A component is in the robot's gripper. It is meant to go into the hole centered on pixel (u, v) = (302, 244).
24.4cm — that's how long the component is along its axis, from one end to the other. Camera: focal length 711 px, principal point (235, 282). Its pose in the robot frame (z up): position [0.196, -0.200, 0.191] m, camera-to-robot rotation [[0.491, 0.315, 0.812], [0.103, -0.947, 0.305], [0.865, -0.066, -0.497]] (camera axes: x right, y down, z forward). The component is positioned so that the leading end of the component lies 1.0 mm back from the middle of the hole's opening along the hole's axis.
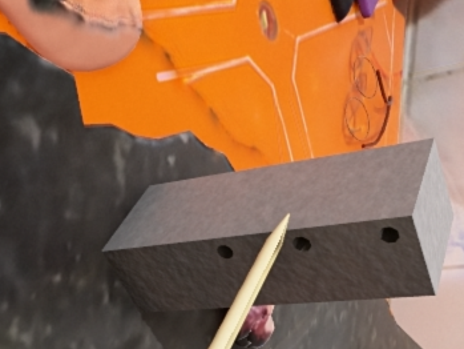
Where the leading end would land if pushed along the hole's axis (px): (289, 212)

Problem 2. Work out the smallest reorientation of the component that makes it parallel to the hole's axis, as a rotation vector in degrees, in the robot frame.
[2, -1, 4]

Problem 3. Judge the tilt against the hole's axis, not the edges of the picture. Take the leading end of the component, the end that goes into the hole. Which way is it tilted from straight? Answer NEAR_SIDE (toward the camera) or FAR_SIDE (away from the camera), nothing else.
FAR_SIDE

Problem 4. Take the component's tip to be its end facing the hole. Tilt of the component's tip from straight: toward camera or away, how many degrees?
Away, 4°
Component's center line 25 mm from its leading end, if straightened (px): (263, 266)
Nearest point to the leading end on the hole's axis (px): (301, 246)
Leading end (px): (288, 214)

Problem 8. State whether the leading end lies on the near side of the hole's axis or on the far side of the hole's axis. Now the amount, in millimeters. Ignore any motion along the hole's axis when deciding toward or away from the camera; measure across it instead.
Near side, 9.8 mm

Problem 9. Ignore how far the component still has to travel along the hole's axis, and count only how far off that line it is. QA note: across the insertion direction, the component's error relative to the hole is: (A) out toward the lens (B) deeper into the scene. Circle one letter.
A

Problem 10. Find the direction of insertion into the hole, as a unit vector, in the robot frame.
[0.51, 0.86, 0.00]

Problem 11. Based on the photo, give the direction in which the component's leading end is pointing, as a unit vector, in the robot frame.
[0.56, 0.82, -0.04]
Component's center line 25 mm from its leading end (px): (264, 261)
